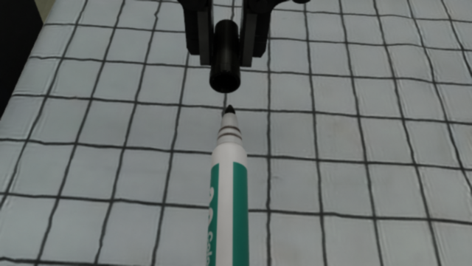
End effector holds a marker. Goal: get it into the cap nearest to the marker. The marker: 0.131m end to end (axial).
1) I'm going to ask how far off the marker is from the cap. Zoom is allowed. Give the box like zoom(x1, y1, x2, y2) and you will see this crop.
zoom(180, 50, 280, 150)
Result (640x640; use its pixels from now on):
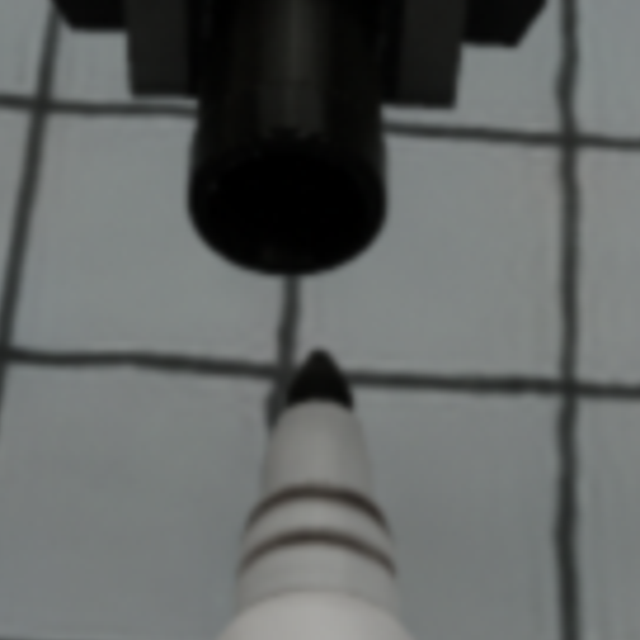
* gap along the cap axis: 11.4 mm
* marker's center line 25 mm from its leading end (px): x=316, y=603
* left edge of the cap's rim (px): x=206, y=208
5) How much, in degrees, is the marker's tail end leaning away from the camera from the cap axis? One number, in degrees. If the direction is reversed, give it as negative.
-2
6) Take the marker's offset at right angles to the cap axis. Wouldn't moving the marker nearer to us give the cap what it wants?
Yes
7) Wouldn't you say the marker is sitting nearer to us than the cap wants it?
No
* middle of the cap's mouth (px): x=287, y=210
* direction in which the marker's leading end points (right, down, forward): [0.00, -0.76, 0.65]
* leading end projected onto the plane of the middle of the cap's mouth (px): x=321, y=248
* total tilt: 2°
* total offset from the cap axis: 5.1 mm
